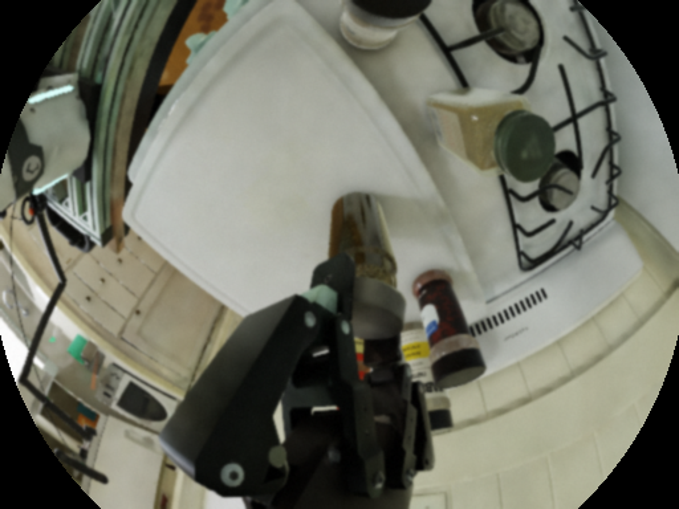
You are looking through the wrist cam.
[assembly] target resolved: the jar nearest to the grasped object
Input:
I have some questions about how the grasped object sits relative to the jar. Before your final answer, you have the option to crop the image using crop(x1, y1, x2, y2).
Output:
crop(300, 200, 440, 340)
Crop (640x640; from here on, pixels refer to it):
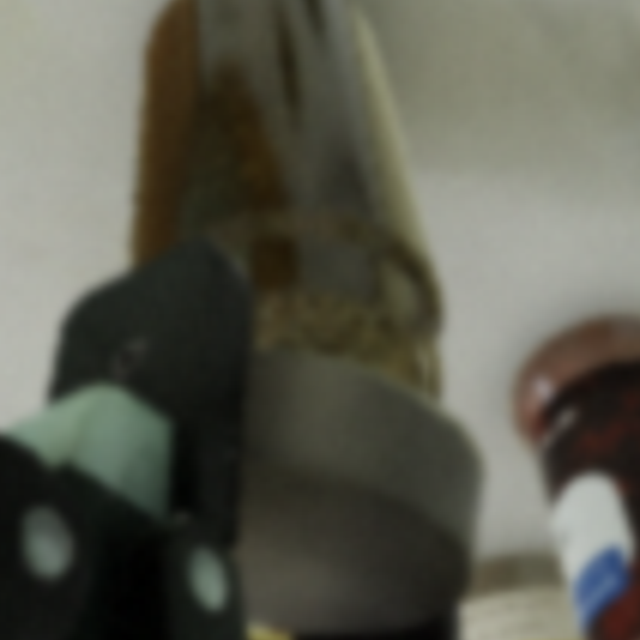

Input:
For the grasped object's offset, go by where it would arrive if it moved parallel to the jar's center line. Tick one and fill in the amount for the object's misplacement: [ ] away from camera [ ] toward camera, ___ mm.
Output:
Toward camera, 2.2 mm

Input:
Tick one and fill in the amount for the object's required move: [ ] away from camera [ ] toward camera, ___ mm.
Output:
Away from camera, 2.2 mm

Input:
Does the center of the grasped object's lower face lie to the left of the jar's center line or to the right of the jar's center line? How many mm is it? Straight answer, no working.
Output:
Left, 0.1 mm

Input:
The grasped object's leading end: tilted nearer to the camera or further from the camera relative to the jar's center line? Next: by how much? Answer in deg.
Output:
Nearer, 8.4°

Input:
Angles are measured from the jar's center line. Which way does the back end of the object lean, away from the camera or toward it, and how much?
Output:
Away from the camera, 8.4 degrees.

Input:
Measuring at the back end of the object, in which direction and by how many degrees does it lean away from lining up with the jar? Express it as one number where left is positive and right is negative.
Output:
+14.0°

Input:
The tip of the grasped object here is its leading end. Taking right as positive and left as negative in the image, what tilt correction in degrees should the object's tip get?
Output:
-14.0°

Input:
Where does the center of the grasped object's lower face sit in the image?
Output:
(296, 459)

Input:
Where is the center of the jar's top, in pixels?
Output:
(292, 402)

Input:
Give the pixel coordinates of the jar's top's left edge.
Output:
(138, 415)

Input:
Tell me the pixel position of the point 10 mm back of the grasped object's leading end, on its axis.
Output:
(280, 533)

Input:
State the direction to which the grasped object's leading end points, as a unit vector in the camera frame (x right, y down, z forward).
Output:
[0.23, -0.74, 0.63]

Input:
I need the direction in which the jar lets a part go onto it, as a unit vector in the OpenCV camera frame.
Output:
[0.01, -0.64, 0.77]

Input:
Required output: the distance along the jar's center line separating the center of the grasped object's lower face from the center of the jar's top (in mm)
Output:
11.2 mm

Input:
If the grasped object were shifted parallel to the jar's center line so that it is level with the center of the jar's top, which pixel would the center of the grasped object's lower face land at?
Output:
(290, 391)

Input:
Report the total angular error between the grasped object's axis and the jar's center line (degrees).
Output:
16.3°
